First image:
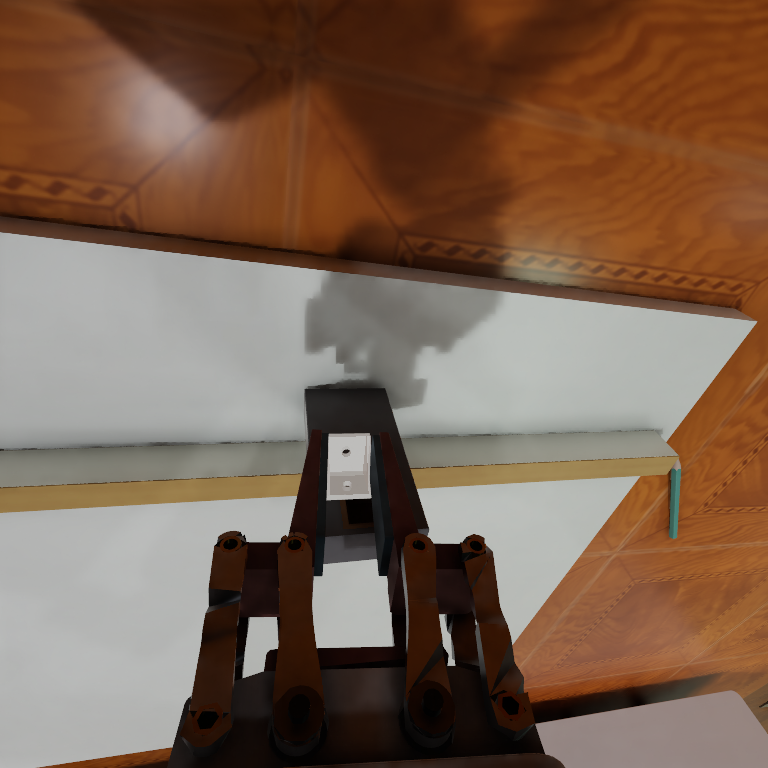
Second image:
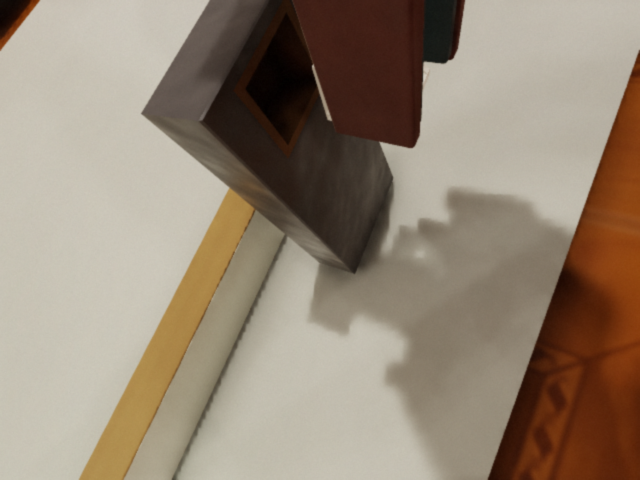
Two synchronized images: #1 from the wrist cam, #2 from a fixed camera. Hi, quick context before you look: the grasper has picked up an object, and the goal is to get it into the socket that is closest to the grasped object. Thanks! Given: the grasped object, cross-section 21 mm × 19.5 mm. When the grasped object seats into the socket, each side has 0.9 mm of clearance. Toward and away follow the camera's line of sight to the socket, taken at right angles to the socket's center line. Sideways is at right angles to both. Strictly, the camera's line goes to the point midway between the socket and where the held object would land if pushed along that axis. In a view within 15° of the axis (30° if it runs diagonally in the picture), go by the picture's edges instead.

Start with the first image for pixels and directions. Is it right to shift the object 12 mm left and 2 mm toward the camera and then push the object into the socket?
No. That move goes the wrong way. Tilt the object's tail end 11° toward the camera, pivoting on its leading end. Shift the object 12 mm right and 2 mm toward the camera. Then push it straight in.
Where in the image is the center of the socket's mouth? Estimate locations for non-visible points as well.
(370, 503)
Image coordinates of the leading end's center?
(346, 485)
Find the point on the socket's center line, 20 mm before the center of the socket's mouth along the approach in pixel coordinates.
(375, 473)
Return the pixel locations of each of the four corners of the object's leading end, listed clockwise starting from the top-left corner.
(321, 473), (365, 471), (372, 498), (325, 500)
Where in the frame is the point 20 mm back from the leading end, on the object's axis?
(349, 449)
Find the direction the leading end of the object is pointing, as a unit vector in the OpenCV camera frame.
[-0.11, 0.90, 0.42]
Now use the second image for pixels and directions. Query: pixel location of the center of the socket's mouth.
(287, 83)
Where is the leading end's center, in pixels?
(336, 64)
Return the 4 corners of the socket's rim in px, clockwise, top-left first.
(286, 12), (320, 79), (288, 145), (245, 88)
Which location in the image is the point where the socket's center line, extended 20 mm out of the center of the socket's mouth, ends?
(356, 86)
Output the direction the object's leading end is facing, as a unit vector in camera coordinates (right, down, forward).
[-0.89, -0.33, 0.32]
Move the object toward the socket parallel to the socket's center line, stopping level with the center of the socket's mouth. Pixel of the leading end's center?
(312, 64)
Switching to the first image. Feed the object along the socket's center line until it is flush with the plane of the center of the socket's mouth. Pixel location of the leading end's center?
(345, 496)
